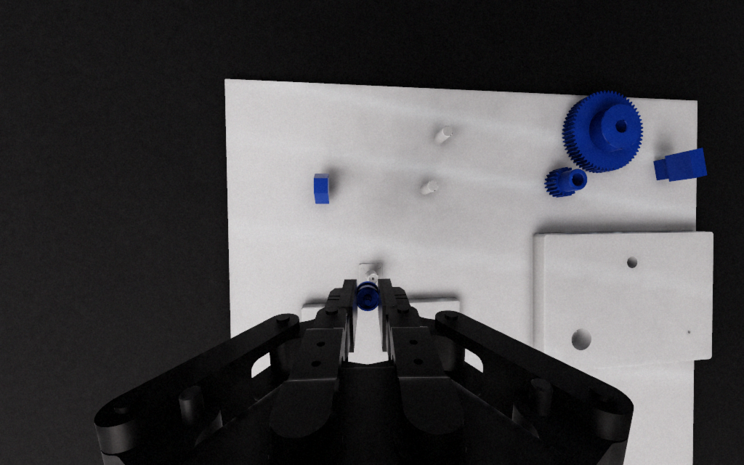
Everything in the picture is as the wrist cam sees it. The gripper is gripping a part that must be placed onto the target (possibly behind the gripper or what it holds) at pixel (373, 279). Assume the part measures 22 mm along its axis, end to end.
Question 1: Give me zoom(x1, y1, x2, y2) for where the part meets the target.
zoom(310, 240, 410, 340)
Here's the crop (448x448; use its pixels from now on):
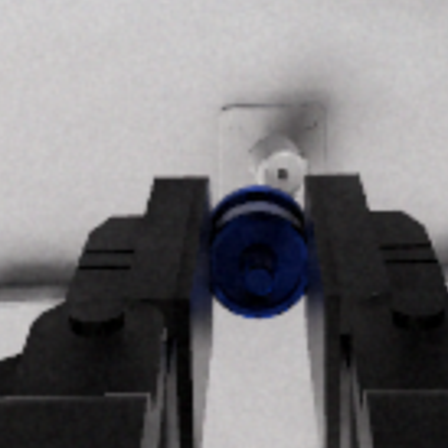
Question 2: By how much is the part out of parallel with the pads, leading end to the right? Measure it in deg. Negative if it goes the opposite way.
0
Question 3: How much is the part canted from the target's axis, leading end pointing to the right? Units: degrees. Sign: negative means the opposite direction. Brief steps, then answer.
Leading end at [258, 238]
20 mm back along its center line: [258, 277]
If it were straight, that would be at [275, 278]
The difference has a component of 17.0 px to the left
At about 8.67 px/mm, that's 17.0 / 8.67 = 2.0 mm
Its back end leans asin(2.0 / 20) = 6° that way, so its leading end points to the right
So: 6
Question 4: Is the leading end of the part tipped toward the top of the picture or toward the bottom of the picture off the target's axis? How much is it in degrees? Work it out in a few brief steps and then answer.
Leading end at [258, 238]
20 mm back along its center line: [258, 277]
If it were straight, that would be at [275, 278]
The difference has a component of 1.6 px toward the top of the picture
At about 8.61 px/mm, that's 1.6 / 8.61 = 0.2 mm
Its back end leans asin(0.2 / 20) = 1° that way, so its leading end points toward the bottom of the picture
So: Down, 1°
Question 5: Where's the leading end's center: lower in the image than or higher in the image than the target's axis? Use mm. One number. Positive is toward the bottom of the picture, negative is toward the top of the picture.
2.7
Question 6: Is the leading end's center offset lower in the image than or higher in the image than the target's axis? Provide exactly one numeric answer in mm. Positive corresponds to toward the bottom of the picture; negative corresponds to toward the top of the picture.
2.7
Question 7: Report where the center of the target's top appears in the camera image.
[284, 176]
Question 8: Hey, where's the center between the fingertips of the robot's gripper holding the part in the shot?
[258, 272]
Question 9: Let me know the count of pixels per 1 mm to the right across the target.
6.5
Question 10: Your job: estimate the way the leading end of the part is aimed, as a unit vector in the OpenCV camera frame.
[-0.02, -0.01, 1.00]
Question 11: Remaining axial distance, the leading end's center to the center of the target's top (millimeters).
Hard to tell when looking along the axis: about 12 to 33 mm. A look from the side would help.
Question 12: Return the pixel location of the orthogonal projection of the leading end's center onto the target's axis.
[311, 216]
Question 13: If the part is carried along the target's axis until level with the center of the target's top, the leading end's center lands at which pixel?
[239, 194]
